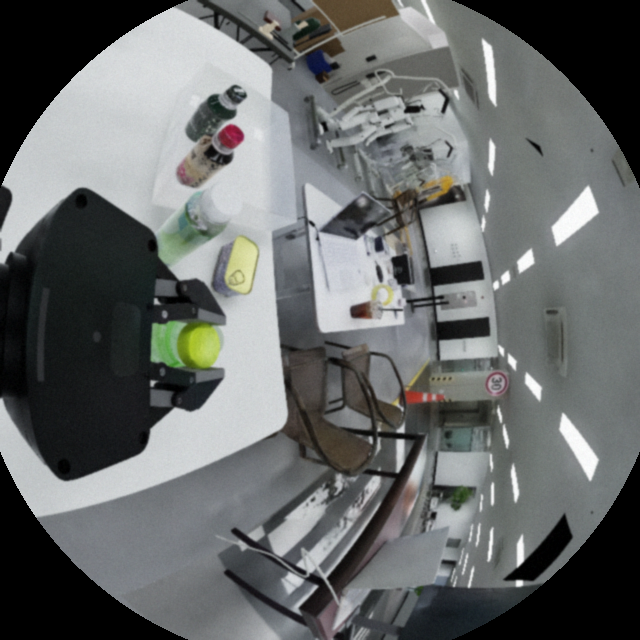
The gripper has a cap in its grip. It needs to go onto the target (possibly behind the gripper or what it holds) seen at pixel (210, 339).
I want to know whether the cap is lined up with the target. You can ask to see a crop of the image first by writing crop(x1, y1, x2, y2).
crop(130, 280, 260, 410)
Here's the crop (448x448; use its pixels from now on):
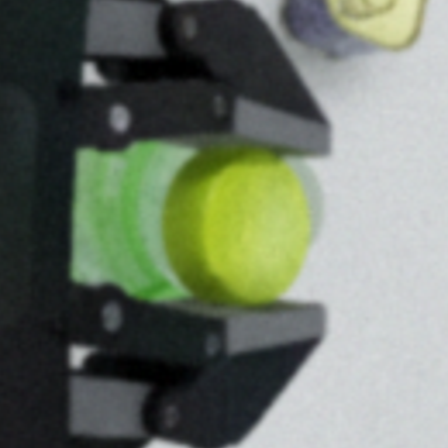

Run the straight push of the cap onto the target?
Not yet. Tilt the cap's tail end 2° toward the top of the picture and 15° toward the viewer, pivoting on its leading end. Shift the cap 3.6 mm toward the top of the picture and 22.0 mm away from the viewer. Then push it straight on.

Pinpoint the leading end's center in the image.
(221, 225)

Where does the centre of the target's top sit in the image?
(277, 205)

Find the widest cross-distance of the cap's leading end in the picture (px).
158

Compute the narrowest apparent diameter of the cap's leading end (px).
114

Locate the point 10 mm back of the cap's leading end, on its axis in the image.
(255, 226)

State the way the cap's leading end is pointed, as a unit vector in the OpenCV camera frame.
[-0.95, 0.05, 0.32]

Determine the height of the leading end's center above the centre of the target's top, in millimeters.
15.2

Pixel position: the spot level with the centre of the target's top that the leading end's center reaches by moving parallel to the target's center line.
(191, 226)

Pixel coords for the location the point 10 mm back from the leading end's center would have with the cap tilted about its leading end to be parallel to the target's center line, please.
(244, 225)
